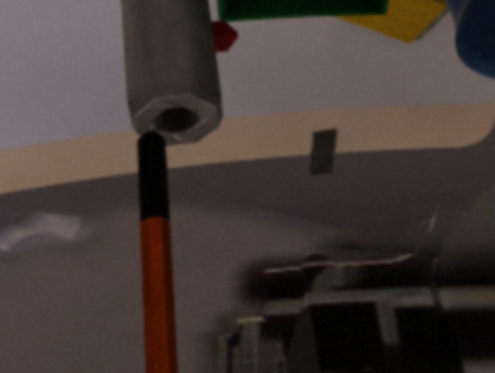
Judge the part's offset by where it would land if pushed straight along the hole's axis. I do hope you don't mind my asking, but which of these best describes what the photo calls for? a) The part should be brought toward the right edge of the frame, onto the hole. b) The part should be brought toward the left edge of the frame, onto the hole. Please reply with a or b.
a

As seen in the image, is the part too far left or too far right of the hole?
Too far left

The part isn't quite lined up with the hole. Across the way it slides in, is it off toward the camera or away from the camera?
toward

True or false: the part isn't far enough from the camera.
True
